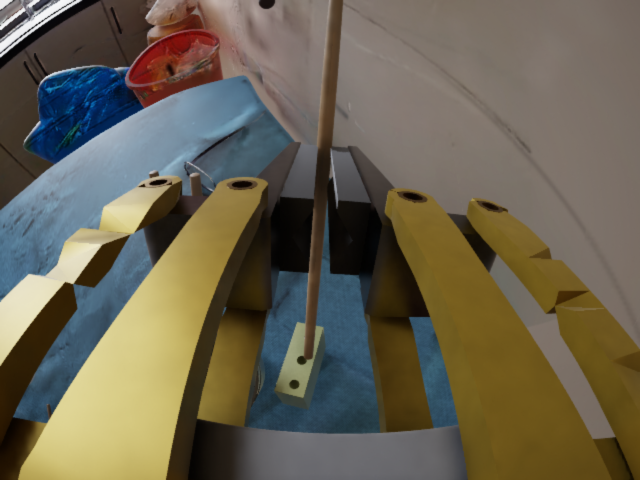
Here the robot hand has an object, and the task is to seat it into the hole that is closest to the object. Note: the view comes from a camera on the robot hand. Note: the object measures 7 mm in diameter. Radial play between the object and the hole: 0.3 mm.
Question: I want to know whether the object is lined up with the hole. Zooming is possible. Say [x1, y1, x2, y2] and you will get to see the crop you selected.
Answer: [260, 300, 360, 400]
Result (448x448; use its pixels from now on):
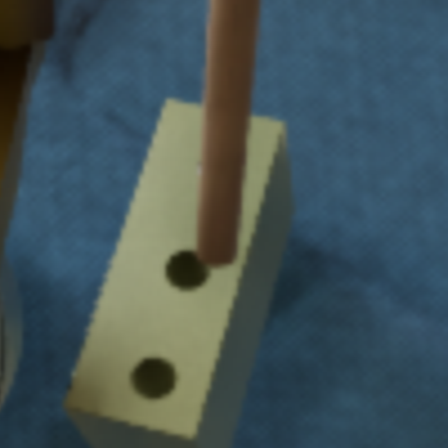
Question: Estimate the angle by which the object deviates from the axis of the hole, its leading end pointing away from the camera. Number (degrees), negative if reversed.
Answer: -10
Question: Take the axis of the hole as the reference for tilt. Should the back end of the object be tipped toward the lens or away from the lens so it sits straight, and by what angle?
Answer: Toward the lens, 10°
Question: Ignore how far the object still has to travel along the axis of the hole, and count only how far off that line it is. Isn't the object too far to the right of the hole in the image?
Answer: Yes
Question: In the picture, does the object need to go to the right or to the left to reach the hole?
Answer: It needs to go to the left.
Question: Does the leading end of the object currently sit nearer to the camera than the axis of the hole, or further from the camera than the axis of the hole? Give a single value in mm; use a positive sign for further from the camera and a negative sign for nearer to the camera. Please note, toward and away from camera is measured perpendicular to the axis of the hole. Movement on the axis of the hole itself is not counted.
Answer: -2.0
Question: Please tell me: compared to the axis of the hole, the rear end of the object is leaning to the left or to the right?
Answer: right
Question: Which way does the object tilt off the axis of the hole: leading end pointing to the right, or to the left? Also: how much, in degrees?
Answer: 10 degrees left
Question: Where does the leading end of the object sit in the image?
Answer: (216,252)
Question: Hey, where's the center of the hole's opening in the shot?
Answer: (187,270)
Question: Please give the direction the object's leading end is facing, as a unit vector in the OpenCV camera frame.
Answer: [-0.07, 0.84, 0.53]
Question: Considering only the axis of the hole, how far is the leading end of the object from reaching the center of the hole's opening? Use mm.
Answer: 8.7 mm
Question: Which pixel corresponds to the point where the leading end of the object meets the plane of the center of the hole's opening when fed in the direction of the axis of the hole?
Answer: (221,272)
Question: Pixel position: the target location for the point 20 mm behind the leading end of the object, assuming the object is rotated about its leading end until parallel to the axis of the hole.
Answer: (203,200)
